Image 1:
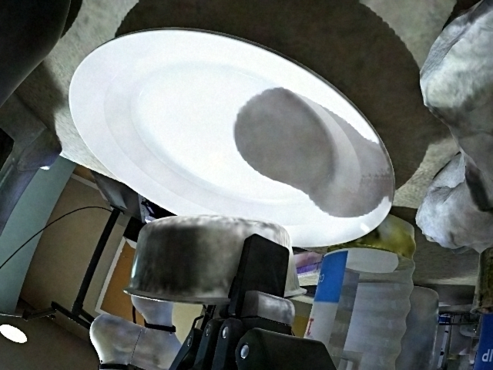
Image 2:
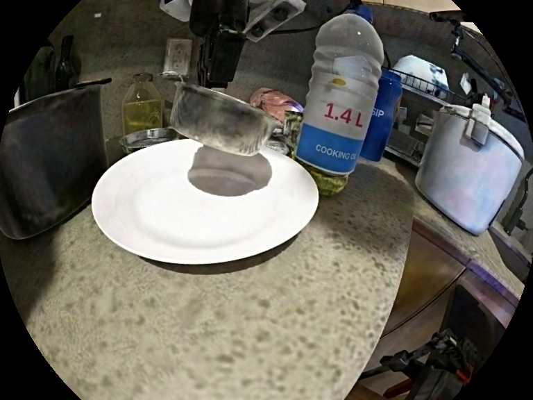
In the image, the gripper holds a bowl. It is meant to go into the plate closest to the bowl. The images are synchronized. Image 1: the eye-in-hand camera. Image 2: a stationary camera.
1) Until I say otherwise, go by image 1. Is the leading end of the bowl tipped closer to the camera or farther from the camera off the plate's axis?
Closer

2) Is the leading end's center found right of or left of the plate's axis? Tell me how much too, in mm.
Right, 10.7 mm

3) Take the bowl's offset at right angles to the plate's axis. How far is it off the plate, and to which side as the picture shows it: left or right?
10.7 mm to the right
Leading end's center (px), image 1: (213, 228)
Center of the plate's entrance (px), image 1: (212, 185)
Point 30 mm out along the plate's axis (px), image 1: (197, 225)
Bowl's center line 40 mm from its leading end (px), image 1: (214, 291)
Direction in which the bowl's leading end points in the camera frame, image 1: [-0.02, -0.94, 0.34]
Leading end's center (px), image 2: (212, 139)
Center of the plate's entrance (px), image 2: (203, 168)
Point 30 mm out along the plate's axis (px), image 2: (204, 140)
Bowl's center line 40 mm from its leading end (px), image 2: (228, 102)
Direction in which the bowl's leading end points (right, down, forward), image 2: [-0.41, 0.85, 0.33]
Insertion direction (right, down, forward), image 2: [-0.15, 0.83, 0.54]
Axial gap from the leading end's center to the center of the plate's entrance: 28.6 mm
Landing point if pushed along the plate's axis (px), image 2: (211, 165)
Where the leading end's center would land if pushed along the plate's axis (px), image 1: (227, 189)
